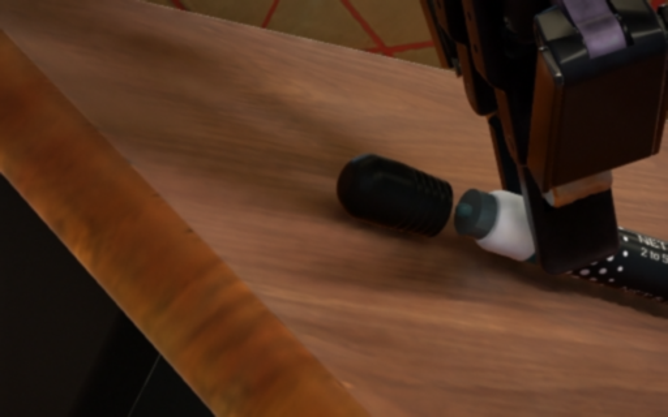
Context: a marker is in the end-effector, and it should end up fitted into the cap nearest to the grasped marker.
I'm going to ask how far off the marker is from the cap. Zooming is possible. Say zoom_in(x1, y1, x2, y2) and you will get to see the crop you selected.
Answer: zoom_in(380, 150, 530, 300)
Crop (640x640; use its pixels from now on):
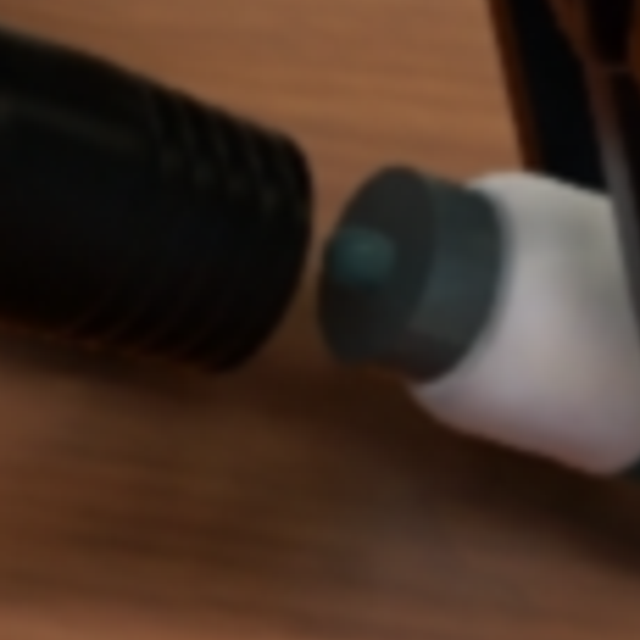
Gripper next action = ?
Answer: Shift the marker 1.8 mm down in the image. Then push it straight in.
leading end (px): [326, 249]
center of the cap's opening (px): [242, 253]
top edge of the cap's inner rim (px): [277, 142]
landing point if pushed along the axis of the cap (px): [253, 226]
